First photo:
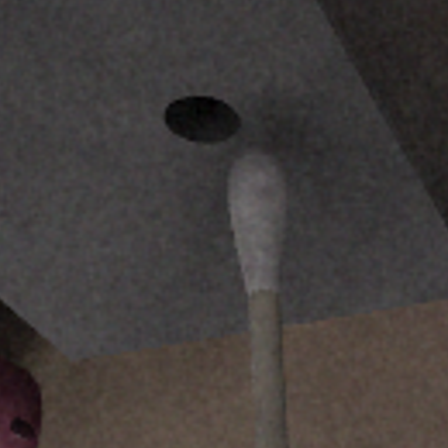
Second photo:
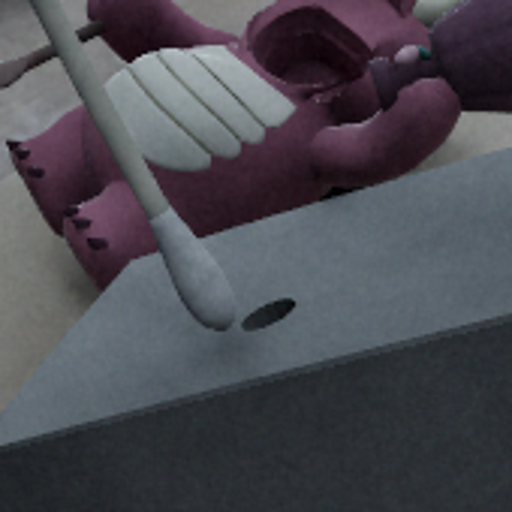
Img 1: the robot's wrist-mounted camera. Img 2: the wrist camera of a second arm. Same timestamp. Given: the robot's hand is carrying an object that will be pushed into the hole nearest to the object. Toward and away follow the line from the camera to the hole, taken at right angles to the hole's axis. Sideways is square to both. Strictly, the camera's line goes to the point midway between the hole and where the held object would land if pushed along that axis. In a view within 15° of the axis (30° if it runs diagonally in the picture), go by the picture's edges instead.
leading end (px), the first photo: [256, 145]
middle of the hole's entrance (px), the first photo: [202, 120]
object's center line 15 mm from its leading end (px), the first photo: [265, 308]
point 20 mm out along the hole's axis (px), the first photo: [182, 337]
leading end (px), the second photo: [227, 328]
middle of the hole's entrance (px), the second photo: [268, 314]
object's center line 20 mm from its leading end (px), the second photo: [128, 159]
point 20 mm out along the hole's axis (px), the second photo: [190, 137]
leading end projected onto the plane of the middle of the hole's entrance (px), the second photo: [231, 338]
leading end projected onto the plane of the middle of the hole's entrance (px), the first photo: [257, 133]

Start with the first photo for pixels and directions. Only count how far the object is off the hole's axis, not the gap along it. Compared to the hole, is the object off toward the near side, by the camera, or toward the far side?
Toward the far side, 1.1 mm.

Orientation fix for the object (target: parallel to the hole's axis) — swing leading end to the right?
yes

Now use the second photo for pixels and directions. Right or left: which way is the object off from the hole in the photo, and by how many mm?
Left, 4.4 mm

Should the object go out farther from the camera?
Yes

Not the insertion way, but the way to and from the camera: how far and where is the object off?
1.5 mm too close to the camera

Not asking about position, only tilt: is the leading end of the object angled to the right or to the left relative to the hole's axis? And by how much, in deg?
5 deg right
